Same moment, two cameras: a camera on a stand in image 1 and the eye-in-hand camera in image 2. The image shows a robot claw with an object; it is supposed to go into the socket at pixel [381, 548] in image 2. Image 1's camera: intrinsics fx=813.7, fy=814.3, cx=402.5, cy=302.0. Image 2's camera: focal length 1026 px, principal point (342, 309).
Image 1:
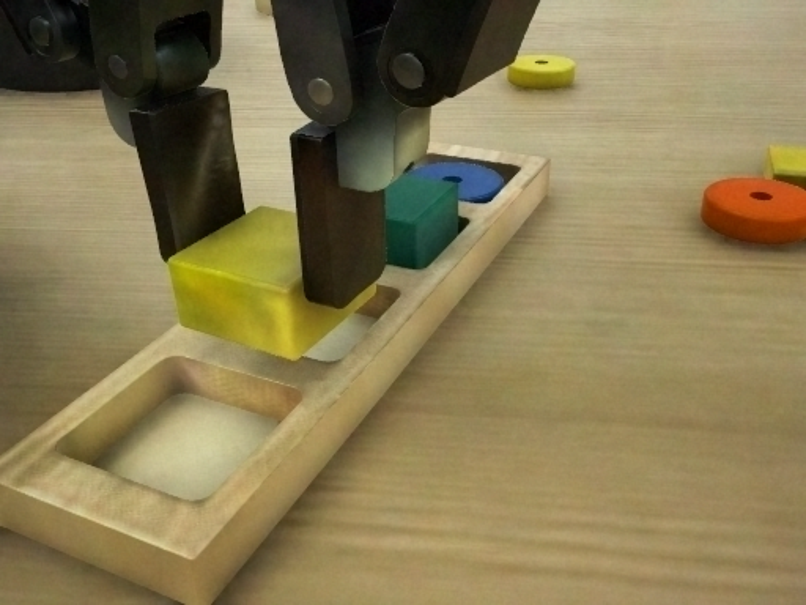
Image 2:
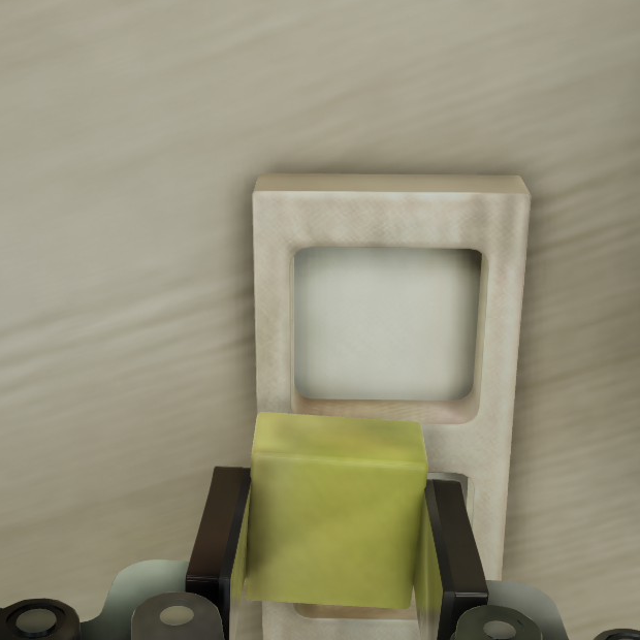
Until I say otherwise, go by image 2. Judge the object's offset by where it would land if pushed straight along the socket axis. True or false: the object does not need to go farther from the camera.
False
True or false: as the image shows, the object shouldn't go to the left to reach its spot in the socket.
True
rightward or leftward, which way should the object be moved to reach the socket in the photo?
rightward
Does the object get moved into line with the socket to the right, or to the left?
right
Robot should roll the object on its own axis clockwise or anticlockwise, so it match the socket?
anticlockwise
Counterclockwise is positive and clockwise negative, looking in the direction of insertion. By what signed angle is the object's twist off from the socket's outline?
-4°
